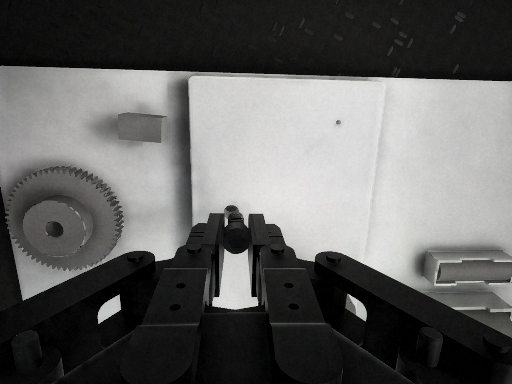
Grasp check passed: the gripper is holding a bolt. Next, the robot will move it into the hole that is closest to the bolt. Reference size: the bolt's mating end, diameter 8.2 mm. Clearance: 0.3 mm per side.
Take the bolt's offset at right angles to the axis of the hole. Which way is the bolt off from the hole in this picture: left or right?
right
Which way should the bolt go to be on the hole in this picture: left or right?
left
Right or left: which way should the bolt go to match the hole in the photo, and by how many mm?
Left, 3 mm
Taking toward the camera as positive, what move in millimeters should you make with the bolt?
-3 mm
